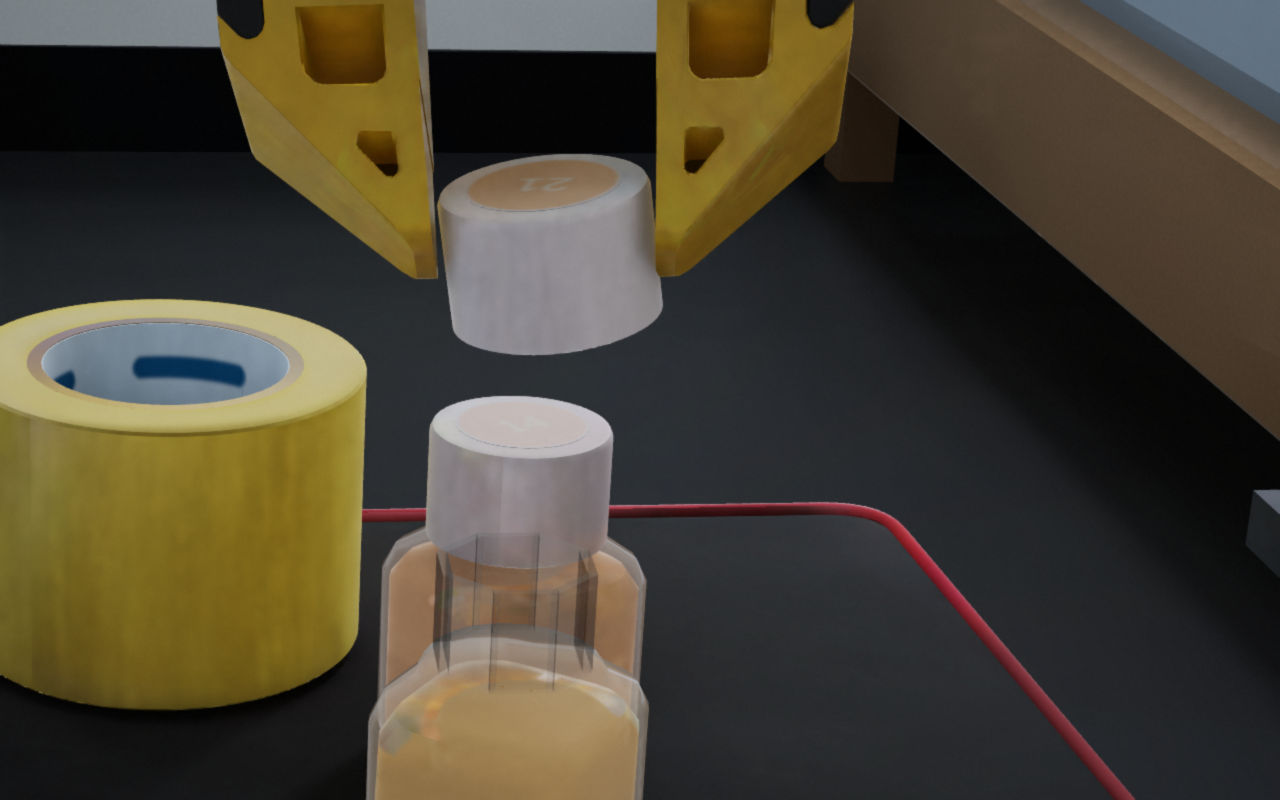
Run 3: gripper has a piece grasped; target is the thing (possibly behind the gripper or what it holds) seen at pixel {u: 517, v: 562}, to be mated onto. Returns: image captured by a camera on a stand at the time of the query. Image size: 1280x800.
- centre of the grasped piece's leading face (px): [557, 317]
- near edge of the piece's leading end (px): [557, 356]
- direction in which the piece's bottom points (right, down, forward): [0.09, 0.92, 0.38]
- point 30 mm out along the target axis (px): [527, 358]
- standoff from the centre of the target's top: 36 mm
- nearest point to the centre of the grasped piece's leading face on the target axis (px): [530, 313]
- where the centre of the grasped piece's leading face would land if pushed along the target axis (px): [544, 566]
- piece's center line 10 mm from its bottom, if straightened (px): [561, 245]

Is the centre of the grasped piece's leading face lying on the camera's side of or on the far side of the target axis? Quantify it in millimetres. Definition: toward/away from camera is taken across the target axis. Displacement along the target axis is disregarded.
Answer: 1 mm to the camera's side

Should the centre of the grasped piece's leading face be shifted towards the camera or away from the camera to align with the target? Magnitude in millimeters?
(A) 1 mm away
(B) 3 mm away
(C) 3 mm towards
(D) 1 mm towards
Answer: A

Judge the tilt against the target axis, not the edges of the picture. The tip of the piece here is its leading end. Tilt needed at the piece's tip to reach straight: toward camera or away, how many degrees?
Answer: Toward, 3°

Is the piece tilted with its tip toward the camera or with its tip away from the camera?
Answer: It's tilted 3° with its tip away from the camera.

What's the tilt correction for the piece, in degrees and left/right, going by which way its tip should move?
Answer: 9° left

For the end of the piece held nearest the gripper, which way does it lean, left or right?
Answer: left

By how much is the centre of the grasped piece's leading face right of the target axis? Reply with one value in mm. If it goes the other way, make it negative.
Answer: 4

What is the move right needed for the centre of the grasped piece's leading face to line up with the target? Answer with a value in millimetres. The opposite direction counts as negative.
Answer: -4
